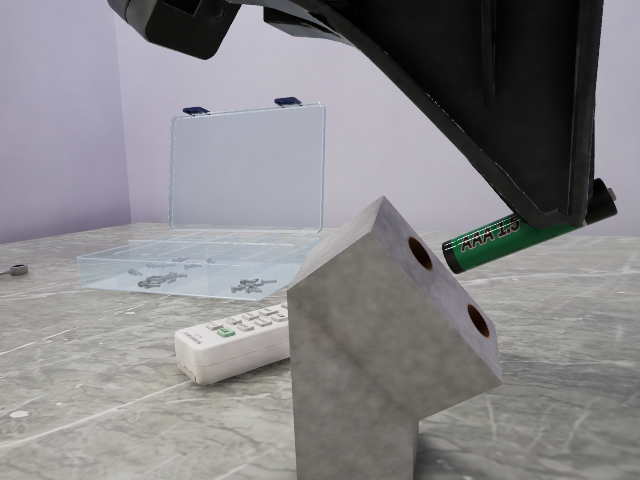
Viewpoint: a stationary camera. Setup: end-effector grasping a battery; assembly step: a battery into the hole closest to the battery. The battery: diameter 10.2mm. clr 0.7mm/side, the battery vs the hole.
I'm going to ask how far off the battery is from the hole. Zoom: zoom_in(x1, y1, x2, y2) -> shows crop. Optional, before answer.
zoom_in(380, 180, 550, 350)
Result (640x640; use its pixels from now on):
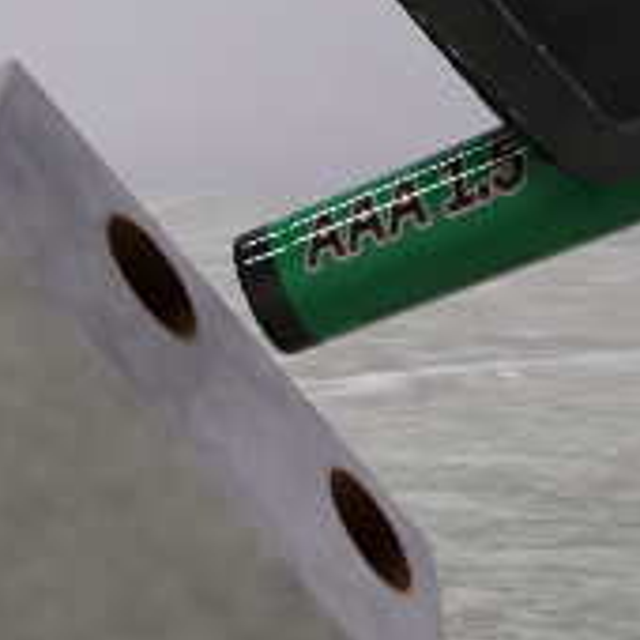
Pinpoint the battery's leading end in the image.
(256,298)
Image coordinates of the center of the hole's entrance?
(152,276)
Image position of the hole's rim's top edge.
(112,216)
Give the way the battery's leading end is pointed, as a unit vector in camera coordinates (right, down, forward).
[-0.80, 0.39, 0.46]
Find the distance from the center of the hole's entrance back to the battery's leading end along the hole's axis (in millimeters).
7.5 mm
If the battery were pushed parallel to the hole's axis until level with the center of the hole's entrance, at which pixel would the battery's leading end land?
(178,346)
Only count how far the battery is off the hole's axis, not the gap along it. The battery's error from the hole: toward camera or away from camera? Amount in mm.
Toward camera, 4.2 mm.
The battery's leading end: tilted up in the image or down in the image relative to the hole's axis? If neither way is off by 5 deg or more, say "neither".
up
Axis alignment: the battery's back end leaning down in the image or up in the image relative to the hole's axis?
down
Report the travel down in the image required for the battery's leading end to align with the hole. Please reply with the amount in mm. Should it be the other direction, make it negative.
-5.9
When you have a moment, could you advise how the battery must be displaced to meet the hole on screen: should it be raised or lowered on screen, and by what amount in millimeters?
Raised, 5.9 mm
